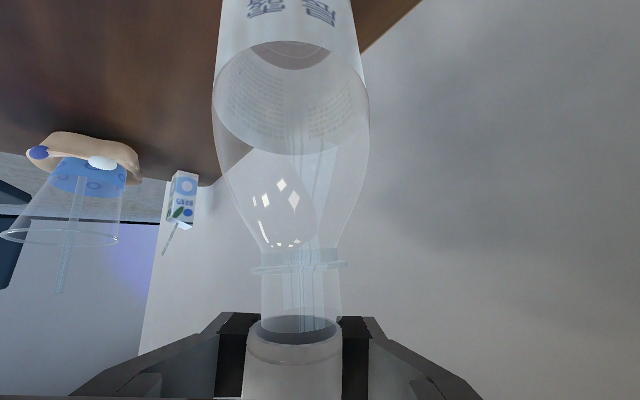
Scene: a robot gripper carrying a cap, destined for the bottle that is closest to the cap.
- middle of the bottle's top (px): (300, 270)
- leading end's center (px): (296, 326)
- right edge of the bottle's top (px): (346, 266)
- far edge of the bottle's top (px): (300, 267)
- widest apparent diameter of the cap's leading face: 94 px
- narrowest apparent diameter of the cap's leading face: 34 px
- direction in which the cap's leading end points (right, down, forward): [0.03, -0.96, 0.29]
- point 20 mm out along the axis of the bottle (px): (303, 336)
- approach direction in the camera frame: [-0.07, -0.96, 0.28]
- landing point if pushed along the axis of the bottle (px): (294, 270)

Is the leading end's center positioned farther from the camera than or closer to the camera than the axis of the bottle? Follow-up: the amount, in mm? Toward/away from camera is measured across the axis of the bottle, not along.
Unclear from this view: somewhere between 4.0 mm closer and 17.0 mm farther. A closer look or another angle would help.

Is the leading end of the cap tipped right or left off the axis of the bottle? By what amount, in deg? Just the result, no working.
right, 6 degrees

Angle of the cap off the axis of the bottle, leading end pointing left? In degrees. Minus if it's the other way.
-6
